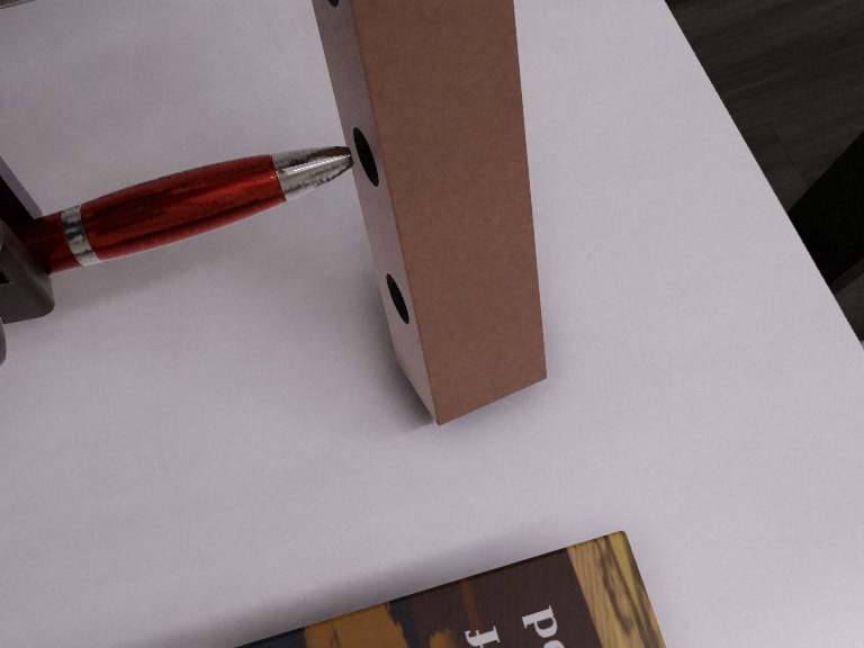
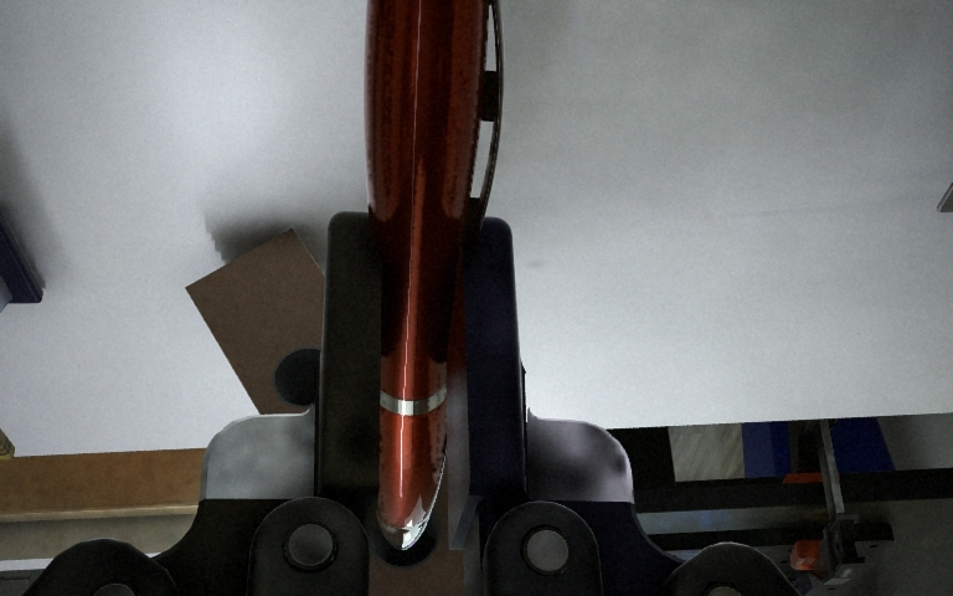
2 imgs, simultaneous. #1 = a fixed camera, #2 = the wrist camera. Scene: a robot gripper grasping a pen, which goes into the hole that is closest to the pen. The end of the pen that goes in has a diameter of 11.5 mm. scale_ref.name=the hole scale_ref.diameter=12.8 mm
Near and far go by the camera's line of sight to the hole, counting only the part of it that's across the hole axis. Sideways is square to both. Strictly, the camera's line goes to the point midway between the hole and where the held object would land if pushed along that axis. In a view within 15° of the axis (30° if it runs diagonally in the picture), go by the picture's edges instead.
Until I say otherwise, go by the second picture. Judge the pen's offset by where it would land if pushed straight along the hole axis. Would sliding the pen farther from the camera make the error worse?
No
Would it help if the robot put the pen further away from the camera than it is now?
Yes
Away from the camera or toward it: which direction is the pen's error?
Toward the camera.
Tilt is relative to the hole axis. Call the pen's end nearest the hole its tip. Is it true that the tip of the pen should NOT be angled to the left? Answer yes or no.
yes
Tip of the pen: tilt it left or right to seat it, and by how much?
Right by 10°
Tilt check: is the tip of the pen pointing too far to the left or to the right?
left
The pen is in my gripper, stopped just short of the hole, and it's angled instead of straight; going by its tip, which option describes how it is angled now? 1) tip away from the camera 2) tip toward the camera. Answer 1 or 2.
2
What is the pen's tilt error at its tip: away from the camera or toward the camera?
The tip is off by 5° toward the camera.
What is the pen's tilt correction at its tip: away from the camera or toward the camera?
The tip needs 5° away from the camera.
